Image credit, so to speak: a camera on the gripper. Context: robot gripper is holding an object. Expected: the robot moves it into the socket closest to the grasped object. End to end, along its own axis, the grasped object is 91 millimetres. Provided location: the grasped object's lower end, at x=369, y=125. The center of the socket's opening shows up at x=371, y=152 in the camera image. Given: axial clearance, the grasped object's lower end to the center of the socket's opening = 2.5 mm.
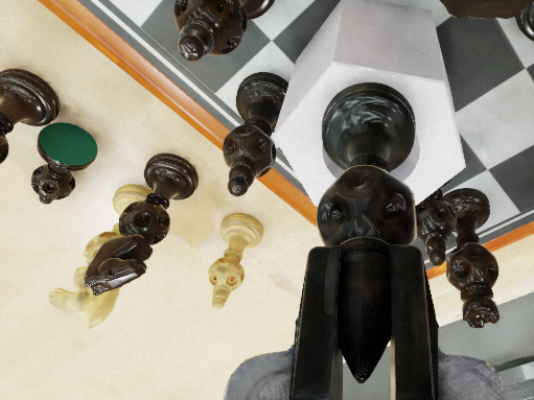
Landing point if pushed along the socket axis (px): x=369, y=121
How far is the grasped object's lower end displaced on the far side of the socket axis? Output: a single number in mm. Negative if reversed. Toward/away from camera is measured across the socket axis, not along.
-12.8
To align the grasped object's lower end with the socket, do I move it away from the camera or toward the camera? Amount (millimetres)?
12.8 mm away
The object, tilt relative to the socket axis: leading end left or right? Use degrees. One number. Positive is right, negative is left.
-1
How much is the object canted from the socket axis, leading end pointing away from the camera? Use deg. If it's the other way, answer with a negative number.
1
